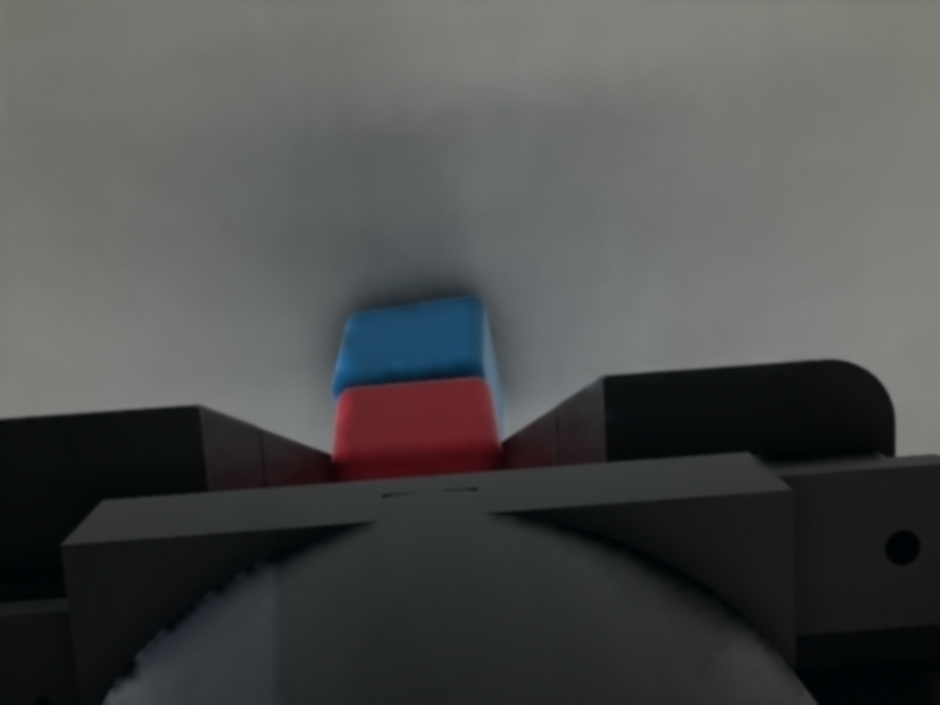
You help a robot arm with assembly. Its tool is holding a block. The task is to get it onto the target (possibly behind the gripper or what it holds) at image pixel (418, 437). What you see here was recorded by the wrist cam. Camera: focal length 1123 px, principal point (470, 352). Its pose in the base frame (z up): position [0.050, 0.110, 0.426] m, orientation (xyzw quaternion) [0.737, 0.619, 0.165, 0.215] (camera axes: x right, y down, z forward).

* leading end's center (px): (419, 448)
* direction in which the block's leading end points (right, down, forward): [-0.06, -0.40, 0.92]
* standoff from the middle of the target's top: 5.5 mm
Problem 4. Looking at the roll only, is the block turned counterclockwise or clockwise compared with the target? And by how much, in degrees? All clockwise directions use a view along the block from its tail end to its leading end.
6.7° clockwise
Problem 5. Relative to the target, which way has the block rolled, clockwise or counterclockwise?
clockwise
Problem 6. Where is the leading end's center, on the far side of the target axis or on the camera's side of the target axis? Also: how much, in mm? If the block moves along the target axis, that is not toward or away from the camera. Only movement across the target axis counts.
1.8 mm to the camera's side
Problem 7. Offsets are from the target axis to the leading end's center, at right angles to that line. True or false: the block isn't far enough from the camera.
True
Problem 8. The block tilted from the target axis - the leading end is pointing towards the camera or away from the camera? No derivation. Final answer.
away
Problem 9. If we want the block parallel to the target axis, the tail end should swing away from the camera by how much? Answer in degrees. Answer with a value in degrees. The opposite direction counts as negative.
8.4
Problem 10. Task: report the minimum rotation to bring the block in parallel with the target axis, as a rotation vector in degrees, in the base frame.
[6, 7, 0]
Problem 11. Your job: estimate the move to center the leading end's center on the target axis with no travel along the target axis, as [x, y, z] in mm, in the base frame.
[1.6, -0.9, 0.0]
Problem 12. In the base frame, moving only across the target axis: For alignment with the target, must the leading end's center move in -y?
yes
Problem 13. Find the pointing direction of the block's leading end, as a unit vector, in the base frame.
[0.12, -0.11, -0.99]
